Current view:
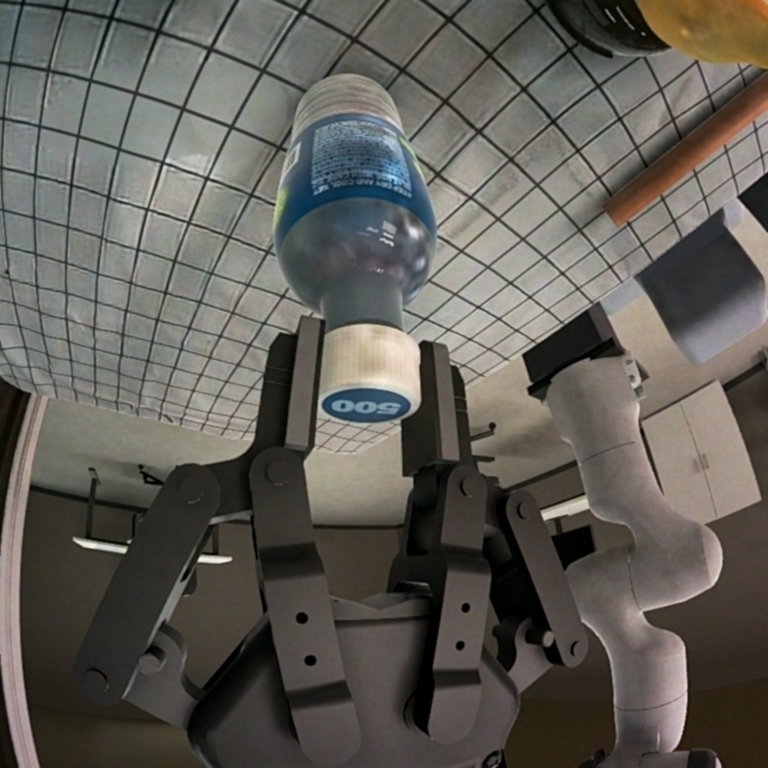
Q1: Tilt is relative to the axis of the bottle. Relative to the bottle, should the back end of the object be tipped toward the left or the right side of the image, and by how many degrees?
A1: Toward the right side, 5.3 degrees
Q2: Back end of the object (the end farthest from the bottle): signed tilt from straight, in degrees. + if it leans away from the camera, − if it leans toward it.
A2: 3.2°
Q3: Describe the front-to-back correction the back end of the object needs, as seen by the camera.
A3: Leaning toward the camera
